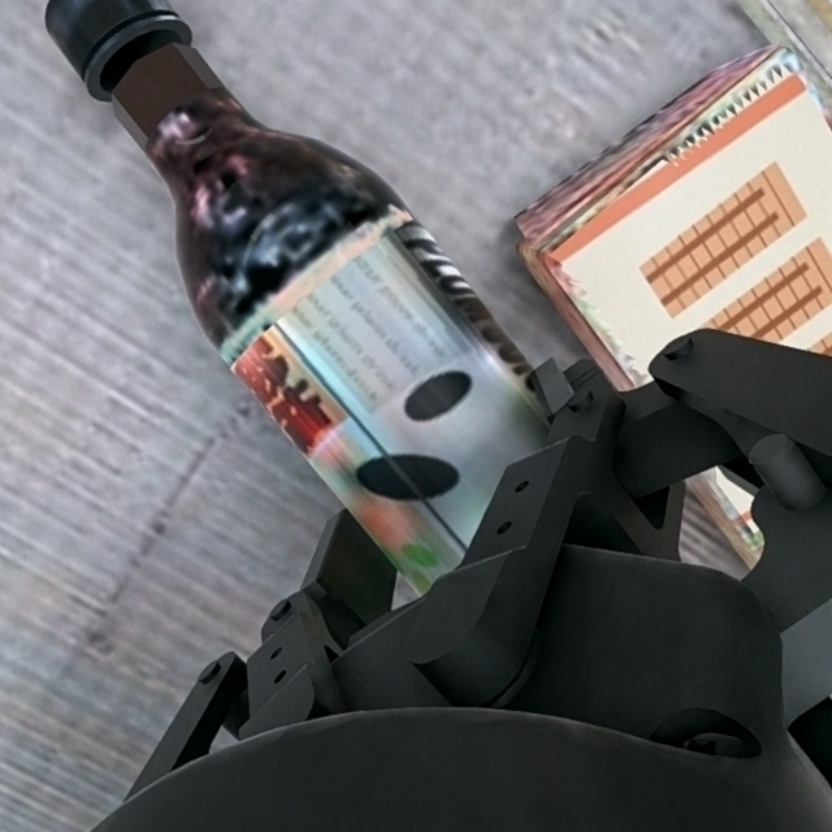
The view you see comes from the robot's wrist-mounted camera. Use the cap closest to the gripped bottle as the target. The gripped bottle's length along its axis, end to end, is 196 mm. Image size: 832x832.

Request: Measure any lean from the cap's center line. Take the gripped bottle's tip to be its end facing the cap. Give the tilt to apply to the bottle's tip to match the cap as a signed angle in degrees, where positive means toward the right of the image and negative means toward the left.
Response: +3.8°
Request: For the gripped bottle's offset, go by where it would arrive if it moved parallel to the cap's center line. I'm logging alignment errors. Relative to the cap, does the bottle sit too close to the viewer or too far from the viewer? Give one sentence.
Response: It sits too close to the viewer.
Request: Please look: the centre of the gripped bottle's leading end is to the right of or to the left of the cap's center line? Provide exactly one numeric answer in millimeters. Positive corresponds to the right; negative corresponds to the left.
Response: 0
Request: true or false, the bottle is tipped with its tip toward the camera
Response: false
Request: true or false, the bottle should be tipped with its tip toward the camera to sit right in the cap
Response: true
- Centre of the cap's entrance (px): [141, 62]
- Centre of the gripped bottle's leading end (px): [154, 81]
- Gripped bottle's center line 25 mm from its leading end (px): [223, 167]
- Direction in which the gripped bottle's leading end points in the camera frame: [-0.62, -0.77, -0.15]
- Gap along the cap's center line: 11 mm
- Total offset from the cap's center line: 14 mm
